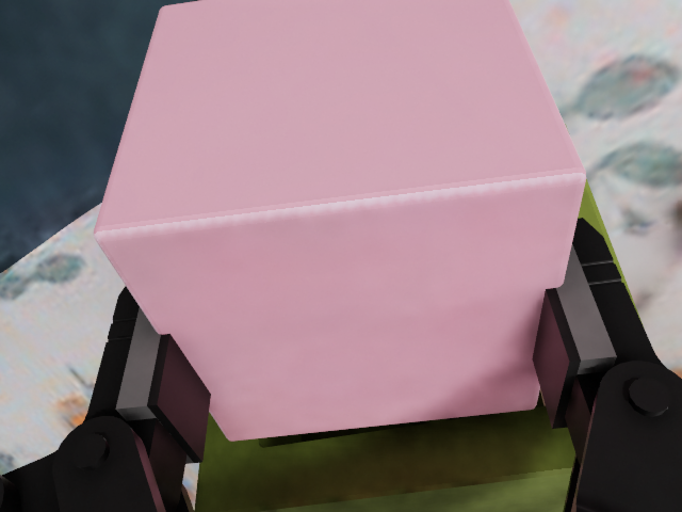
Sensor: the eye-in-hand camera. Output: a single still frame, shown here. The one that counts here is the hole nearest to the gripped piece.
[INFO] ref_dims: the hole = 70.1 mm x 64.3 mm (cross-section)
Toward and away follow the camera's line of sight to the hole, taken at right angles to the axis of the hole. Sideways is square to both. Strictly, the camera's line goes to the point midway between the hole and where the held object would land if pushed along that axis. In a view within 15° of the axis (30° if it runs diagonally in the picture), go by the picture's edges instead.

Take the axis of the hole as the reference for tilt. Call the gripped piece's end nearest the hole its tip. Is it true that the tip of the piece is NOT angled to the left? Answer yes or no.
no
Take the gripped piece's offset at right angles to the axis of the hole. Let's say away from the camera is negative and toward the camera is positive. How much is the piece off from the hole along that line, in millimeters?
+2.8 mm
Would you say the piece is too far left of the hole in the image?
Yes
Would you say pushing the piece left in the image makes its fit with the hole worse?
Yes
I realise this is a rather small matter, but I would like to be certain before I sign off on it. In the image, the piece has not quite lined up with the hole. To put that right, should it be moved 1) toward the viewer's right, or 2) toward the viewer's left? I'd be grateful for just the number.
1
